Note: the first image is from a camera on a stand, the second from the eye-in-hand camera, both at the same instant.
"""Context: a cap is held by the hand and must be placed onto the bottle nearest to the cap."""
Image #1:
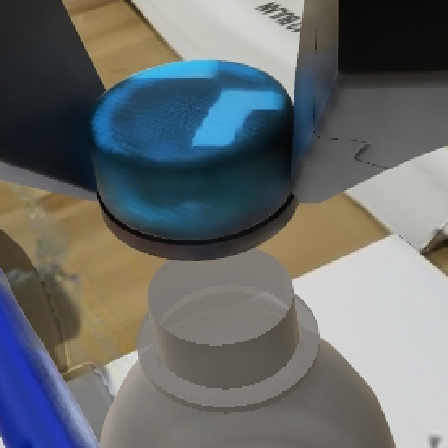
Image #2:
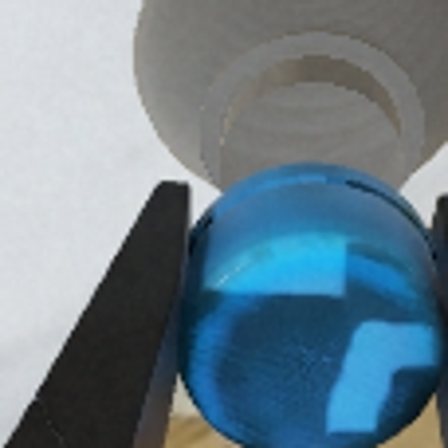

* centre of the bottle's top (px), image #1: (219, 290)
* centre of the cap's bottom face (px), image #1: (198, 192)
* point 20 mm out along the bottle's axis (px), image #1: (211, 202)
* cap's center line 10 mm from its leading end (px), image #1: (193, 141)
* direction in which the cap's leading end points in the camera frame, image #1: [0.12, 0.80, 0.59]
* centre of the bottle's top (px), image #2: (311, 166)
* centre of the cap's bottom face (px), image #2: (309, 277)
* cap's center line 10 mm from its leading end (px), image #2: (312, 325)
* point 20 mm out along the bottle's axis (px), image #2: (319, 240)
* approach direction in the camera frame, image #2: [-0.04, -0.35, 0.94]
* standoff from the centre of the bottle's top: 24 mm
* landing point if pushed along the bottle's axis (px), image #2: (301, 183)
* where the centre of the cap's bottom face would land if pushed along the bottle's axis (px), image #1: (210, 300)
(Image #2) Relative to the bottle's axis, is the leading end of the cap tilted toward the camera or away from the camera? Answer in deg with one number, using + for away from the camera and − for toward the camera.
-1
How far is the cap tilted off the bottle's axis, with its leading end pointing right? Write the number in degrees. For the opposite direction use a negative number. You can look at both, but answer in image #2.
0
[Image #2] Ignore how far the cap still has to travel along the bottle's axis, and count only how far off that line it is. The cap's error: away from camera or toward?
Away from the camera.
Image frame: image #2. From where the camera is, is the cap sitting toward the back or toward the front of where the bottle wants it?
back
